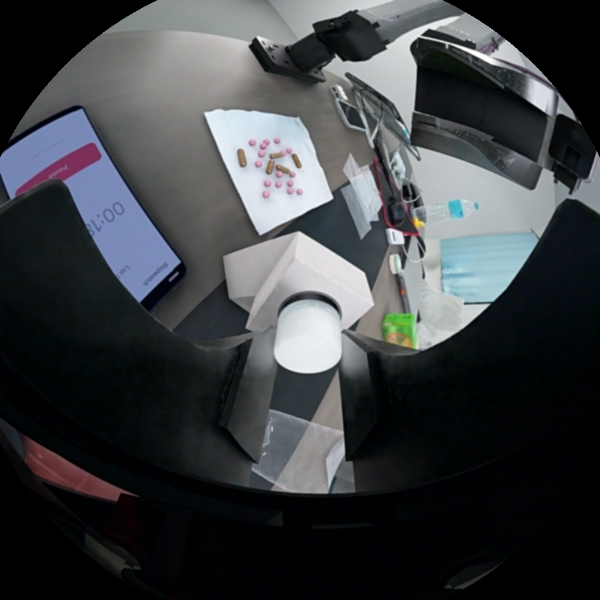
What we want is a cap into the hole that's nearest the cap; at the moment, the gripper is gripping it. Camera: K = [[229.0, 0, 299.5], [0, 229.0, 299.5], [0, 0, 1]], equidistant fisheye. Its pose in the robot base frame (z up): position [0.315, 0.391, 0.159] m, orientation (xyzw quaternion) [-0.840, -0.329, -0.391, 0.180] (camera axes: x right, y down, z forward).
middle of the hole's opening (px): x=309, y=316
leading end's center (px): x=309, y=323
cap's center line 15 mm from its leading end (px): x=308, y=346
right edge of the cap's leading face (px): x=340, y=324
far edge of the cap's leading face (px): x=308, y=342
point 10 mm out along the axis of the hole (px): x=309, y=330
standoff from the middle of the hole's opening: 8 mm
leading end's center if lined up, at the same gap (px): x=309, y=327
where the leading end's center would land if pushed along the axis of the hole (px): x=309, y=312
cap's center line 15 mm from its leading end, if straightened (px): x=308, y=346
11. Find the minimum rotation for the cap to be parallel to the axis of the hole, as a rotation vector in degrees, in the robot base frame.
[-1, -1, -1]
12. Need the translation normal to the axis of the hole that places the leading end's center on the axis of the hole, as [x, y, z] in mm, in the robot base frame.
[3.1, -0.6, -1.3]
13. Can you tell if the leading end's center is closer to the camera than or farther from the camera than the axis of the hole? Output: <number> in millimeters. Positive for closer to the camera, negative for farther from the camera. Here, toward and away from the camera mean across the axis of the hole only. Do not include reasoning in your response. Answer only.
3
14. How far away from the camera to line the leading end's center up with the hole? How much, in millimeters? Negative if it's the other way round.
3
